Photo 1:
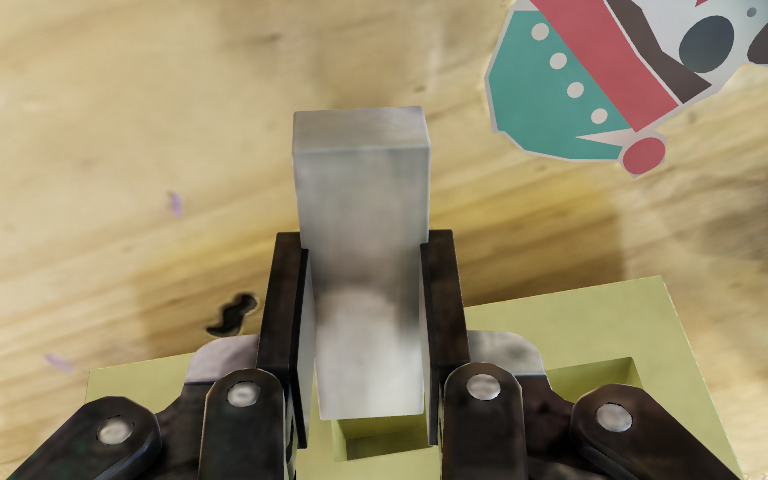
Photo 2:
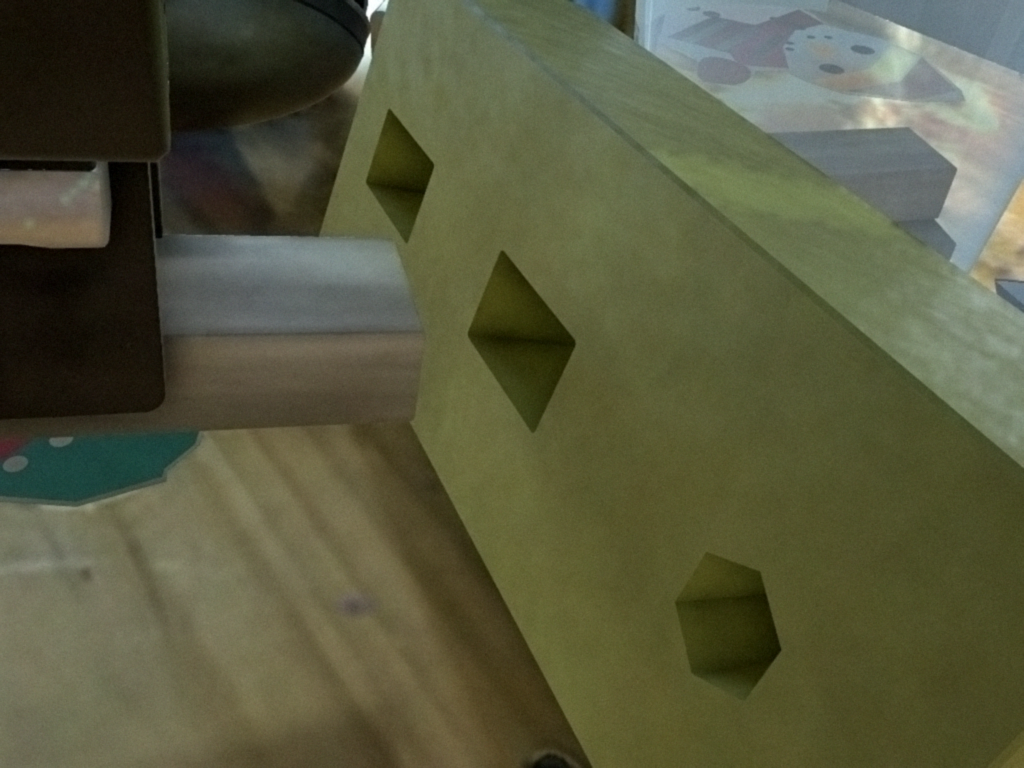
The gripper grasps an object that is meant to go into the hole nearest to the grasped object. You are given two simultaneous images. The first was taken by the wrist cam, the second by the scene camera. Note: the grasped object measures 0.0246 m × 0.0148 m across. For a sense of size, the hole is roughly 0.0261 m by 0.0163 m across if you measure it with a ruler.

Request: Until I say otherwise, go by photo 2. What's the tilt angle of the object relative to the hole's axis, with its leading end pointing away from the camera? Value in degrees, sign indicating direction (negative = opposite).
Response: -13
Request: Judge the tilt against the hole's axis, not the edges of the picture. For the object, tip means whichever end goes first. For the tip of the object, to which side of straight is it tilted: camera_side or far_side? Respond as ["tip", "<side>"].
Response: ["tip", "camera_side"]
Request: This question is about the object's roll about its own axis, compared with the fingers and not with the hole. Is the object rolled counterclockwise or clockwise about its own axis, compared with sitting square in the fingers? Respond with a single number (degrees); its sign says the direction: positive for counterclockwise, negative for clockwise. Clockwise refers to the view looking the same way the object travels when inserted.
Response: 3
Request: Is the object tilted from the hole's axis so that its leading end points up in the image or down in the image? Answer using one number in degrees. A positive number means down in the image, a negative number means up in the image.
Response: -6
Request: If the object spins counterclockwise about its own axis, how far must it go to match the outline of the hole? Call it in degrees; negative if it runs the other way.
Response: 1
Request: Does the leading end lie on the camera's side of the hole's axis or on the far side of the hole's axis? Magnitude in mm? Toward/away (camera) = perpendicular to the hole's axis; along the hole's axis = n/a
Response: 0 mm
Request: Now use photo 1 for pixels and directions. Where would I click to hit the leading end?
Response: [370, 394]
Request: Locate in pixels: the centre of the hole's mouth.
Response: [380, 425]
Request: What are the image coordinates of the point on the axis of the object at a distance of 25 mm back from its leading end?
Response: [367, 321]
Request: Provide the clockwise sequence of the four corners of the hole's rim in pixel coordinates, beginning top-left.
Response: [330, 405], [424, 389], [433, 447], [334, 462]
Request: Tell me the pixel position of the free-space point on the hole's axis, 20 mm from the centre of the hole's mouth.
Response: [369, 391]
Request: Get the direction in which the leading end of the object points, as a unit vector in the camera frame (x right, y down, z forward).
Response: [0.01, 0.78, 0.63]
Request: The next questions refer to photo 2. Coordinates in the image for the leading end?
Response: [404, 326]
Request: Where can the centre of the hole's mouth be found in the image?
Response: [516, 338]
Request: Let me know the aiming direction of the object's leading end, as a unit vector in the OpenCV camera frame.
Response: [0.95, -0.03, 0.32]
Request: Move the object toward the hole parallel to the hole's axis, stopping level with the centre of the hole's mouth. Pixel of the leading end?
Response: [516, 337]
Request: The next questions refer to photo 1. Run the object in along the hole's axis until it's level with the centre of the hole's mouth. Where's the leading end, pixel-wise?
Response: [381, 425]
